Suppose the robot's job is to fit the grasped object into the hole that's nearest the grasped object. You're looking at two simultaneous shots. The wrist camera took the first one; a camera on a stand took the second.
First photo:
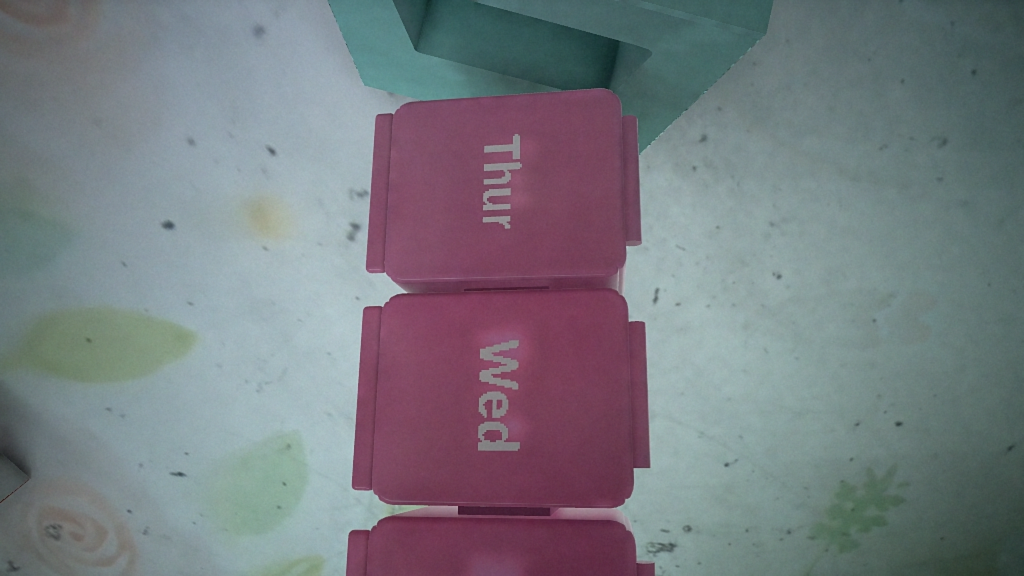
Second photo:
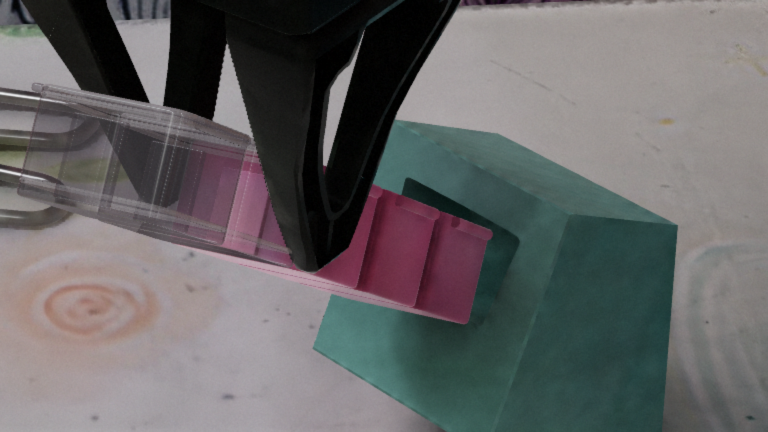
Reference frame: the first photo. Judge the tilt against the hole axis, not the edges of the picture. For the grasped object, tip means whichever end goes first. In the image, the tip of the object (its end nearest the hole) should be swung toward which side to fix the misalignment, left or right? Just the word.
right
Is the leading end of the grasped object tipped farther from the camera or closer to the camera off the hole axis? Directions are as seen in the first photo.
farther
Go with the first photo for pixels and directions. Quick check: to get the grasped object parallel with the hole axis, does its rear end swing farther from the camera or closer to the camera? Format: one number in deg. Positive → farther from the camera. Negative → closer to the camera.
12
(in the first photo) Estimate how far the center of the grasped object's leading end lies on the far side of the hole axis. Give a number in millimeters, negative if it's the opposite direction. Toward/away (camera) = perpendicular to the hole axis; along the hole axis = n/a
2.7
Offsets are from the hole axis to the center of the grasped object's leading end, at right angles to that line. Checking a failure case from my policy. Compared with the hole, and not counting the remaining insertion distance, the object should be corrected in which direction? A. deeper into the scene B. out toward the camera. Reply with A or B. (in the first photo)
B
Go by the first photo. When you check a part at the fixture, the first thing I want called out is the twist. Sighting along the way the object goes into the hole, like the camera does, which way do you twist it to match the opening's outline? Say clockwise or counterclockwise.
clockwise
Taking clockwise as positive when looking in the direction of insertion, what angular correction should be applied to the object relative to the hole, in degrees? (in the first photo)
14°
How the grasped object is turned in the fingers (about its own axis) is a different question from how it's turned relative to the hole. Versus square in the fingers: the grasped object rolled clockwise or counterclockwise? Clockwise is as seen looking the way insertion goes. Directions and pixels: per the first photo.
counterclockwise
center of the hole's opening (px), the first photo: (514, 48)
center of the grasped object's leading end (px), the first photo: (514, 129)
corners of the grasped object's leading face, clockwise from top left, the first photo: (393, 100), (618, 83), (617, 154), (433, 165)
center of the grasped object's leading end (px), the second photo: (419, 264)
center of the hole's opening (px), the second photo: (446, 252)
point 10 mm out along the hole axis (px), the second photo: (419, 249)
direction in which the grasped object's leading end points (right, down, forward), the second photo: [0.43, 0.16, 0.89]
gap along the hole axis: 11.6 mm
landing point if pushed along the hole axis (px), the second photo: (451, 267)
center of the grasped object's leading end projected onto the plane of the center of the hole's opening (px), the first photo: (531, 60)
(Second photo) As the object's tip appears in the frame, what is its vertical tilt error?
Tip tilted down
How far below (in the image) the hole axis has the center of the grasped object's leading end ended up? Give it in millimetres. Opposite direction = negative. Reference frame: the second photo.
3.5
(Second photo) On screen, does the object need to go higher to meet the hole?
Yes
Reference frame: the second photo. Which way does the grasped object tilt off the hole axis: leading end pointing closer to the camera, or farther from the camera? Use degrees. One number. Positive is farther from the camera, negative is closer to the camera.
15
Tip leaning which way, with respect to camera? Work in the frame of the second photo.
Away from the camera.
